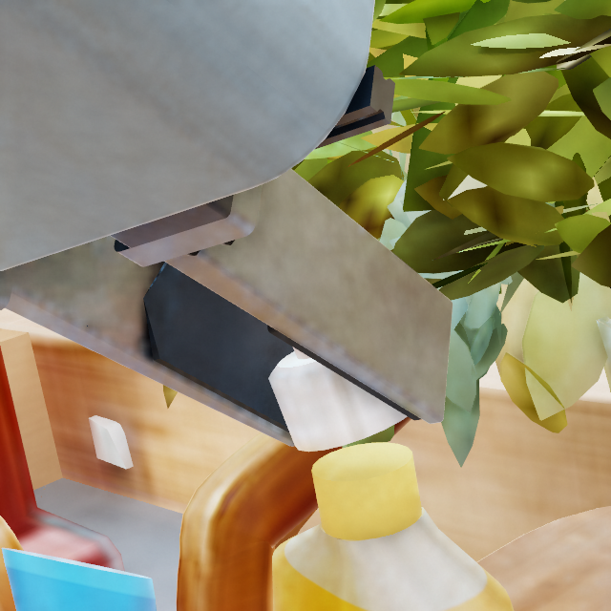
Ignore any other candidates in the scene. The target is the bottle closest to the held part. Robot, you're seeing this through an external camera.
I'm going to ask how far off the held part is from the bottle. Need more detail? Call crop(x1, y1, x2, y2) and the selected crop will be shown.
crop(250, 300, 510, 560)
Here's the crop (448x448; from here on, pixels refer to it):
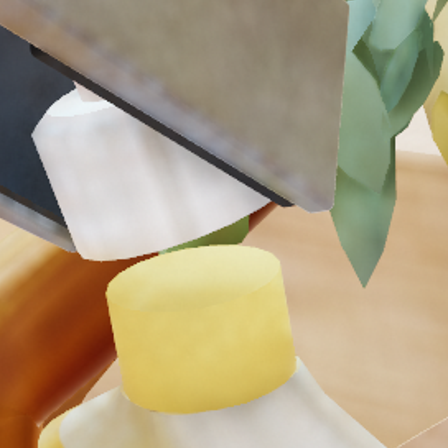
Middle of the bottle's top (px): (192,277)
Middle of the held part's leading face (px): (186,210)
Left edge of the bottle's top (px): (105,292)
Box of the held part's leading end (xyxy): [79, 162, 295, 261]
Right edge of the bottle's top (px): (280,262)
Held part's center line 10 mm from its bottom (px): (160,141)
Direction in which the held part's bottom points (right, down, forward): [0.36, 0.92, 0.15]
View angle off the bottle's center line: 70 degrees
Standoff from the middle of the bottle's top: 15.6 mm
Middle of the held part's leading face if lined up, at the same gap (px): (174,174)
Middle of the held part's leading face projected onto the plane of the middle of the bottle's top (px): (205,318)
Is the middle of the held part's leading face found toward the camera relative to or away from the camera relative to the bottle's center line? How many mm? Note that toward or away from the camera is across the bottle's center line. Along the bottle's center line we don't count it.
Toward, 16.5 mm
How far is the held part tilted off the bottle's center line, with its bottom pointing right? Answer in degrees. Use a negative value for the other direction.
11
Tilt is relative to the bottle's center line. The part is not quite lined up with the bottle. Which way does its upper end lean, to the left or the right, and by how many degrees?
To the left, 11°
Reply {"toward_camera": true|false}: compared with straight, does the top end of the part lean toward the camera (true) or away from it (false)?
{"toward_camera": false}
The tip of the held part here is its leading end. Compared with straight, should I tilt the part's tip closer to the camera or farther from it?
Farther from the camera.
